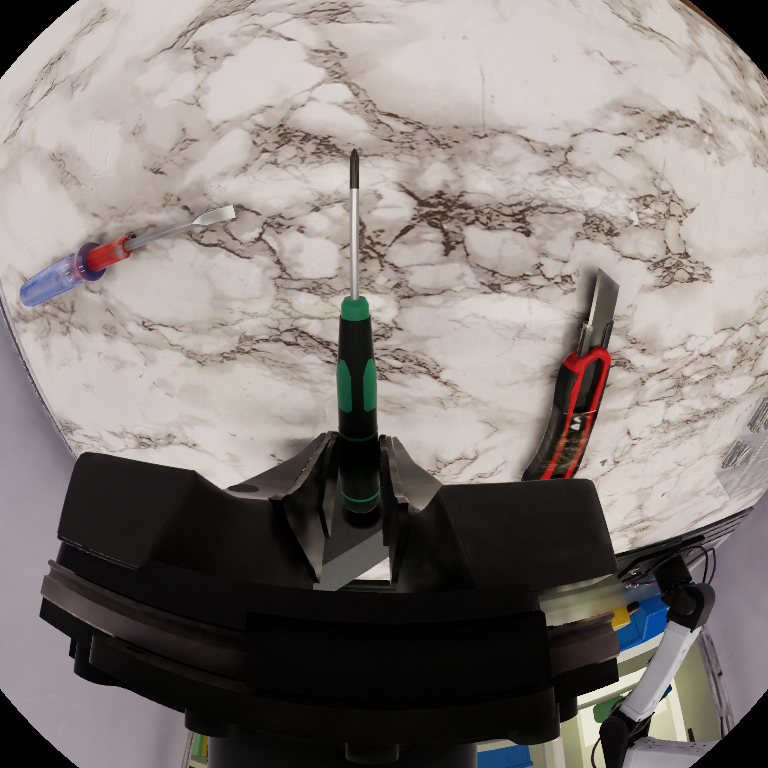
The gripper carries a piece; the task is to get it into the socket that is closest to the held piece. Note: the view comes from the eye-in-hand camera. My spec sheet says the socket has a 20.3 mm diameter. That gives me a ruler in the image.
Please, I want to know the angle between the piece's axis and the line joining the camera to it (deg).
39 degrees
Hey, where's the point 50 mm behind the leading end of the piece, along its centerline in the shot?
[357, 424]
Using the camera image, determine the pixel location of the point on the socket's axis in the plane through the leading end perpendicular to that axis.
[361, 498]
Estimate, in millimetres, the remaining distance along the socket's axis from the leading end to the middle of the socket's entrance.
12.1 mm
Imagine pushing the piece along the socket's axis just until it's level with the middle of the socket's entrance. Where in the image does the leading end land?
[362, 514]
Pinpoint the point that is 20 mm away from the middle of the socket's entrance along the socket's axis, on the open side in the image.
[360, 489]
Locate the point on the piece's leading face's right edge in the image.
[377, 500]
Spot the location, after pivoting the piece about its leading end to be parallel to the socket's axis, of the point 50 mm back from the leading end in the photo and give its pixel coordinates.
[356, 428]
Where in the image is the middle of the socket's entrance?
[362, 511]
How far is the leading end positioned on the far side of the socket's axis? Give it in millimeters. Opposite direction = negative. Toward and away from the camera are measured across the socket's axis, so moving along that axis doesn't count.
-1.7
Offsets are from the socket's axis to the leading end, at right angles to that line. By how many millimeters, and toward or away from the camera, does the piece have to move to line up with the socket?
1.7 mm away from the camera.
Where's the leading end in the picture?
[361, 501]
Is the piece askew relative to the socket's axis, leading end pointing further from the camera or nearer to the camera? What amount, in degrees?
Nearer, 3 degrees
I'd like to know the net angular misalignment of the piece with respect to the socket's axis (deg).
3 degrees
